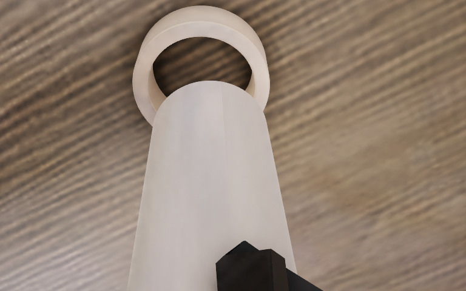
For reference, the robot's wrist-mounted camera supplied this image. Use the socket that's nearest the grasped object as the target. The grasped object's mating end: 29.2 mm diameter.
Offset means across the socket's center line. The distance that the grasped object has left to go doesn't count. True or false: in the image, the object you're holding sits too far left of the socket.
False
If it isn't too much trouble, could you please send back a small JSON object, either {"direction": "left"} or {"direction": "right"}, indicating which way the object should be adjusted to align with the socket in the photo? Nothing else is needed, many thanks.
{"direction": "left"}
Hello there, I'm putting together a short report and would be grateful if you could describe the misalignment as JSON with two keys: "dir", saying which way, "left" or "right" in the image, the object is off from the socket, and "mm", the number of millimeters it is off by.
{"dir": "right", "mm": 3}
